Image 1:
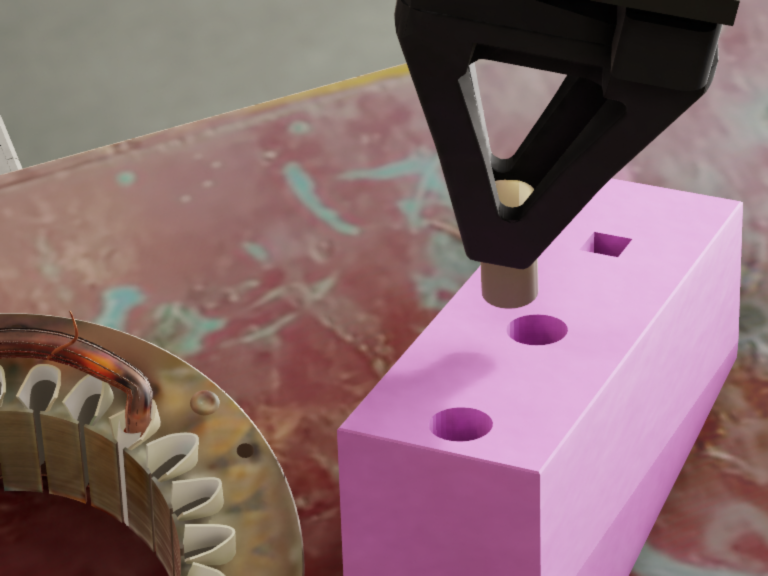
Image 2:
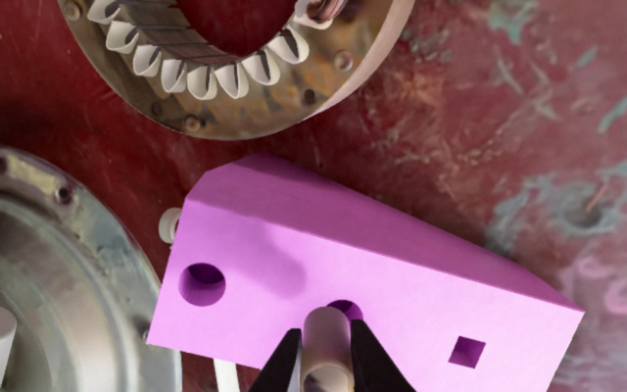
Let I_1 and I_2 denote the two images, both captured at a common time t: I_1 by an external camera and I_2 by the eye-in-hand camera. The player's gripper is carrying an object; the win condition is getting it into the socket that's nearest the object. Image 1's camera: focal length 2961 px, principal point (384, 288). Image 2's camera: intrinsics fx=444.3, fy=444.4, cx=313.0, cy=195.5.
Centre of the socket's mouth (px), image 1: (537, 329)
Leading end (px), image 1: (510, 292)
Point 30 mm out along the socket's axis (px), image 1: (536, 216)
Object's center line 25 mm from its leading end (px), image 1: (507, 202)
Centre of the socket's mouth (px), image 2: (341, 320)
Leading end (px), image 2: (326, 326)
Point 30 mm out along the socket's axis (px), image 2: (358, 379)
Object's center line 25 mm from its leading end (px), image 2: (326, 382)
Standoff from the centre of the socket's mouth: 13.4 mm
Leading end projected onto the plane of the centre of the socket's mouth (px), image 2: (321, 304)
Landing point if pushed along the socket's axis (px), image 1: (510, 342)
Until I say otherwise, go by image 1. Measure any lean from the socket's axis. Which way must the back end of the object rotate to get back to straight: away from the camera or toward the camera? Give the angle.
Away from the camera, 6°
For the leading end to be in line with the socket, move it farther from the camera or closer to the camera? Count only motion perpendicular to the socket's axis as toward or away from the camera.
Farther
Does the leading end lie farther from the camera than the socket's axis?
No
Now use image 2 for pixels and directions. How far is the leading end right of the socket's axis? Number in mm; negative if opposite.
-4.8
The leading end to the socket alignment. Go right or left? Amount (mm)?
Right, 4.8 mm
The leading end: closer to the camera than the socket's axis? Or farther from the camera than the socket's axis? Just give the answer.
Closer
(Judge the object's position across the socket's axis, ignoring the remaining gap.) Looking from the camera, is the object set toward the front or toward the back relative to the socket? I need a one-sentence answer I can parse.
It is set toward the front.
